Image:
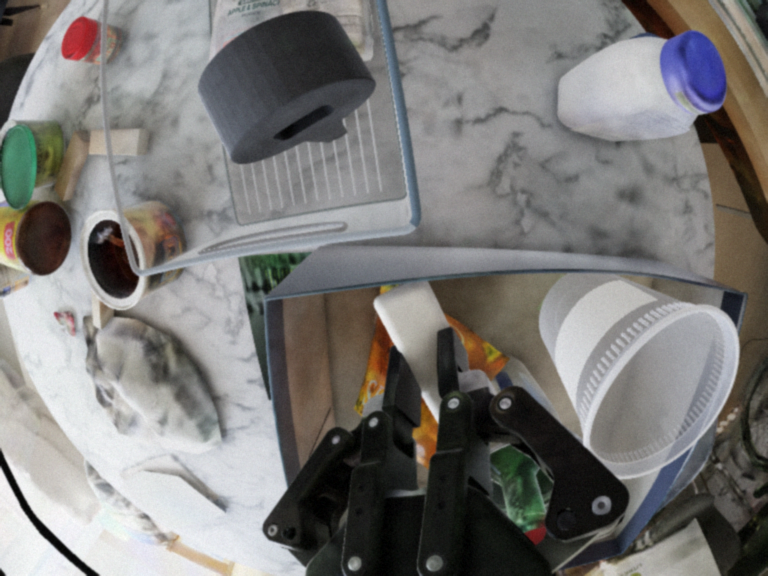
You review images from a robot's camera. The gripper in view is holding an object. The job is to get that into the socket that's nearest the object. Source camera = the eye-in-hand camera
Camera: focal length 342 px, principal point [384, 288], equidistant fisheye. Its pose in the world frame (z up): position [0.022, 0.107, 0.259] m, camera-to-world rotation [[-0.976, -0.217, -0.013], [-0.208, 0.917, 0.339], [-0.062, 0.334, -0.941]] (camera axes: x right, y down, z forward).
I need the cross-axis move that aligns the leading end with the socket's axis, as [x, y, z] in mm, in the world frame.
[3.5, 2.9, -18.2]

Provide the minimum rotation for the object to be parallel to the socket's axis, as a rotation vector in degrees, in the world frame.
[-3, -3, 0]

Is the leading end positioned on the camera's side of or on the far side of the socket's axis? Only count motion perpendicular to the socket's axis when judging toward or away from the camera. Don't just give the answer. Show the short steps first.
Leading end at [397, 287], socket at [304, 123]
Gap along the axis ≈ 90.2 mm
Pushed straight in, it lands at [301, 112]
Its miss has a component of 10.6 px towards the camera
Scale that way ≈ 0.56 px/mm
Offset = 10.6 / 0.56 = 18.9 mm
So: Camera's side

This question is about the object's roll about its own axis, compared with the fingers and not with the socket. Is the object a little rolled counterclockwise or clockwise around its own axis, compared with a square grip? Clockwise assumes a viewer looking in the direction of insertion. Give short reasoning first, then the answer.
Across its leading end, its midline runs from [373, 300] to [420, 275]
Square in the fingers, that would run from [374, 296] to [420, 278]
So it's rolled about 28° clockwise
So: Clockwise

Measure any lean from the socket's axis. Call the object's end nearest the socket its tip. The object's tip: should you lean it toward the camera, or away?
toward

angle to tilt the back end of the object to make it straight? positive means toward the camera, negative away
-4°

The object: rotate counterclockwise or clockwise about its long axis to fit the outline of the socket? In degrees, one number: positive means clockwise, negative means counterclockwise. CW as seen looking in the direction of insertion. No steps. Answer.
-17
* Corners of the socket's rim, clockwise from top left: [270, 137], [326, 102], [336, 110], [286, 140]
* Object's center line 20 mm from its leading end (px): [415, 324]
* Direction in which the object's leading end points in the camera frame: [-0.45, -0.87, -0.20]
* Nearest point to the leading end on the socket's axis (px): [390, 279]
